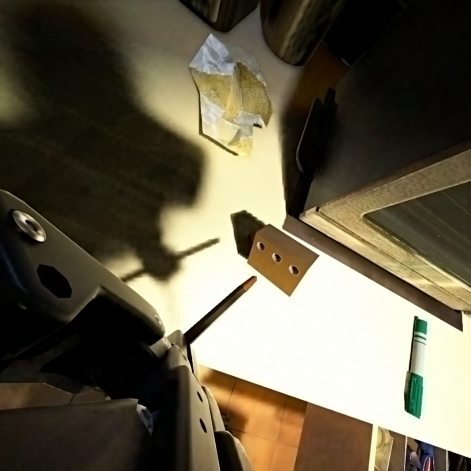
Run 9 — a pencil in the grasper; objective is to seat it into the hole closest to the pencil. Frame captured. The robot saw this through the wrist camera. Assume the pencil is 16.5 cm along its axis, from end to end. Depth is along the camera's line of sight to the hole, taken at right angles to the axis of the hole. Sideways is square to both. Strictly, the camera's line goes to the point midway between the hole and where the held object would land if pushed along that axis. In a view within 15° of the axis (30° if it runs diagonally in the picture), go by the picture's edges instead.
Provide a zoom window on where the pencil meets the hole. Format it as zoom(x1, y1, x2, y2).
zoom(210, 230, 310, 330)
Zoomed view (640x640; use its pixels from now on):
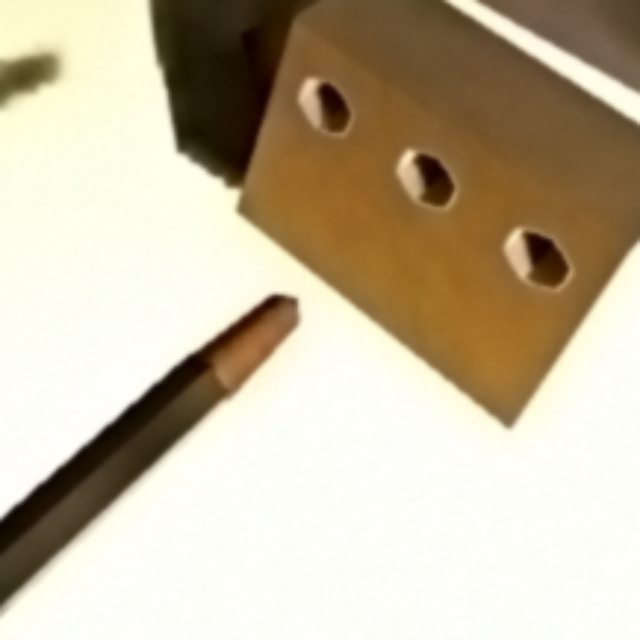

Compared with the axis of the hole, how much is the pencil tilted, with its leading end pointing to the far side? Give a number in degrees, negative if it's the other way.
-1

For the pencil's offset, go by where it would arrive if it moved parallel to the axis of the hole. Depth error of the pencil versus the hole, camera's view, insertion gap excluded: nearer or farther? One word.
nearer
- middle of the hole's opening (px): [426, 179]
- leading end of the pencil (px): [298, 297]
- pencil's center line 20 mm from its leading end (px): [195, 390]
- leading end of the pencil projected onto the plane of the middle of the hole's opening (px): [441, 167]
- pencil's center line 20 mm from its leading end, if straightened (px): [196, 390]
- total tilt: 1 deg
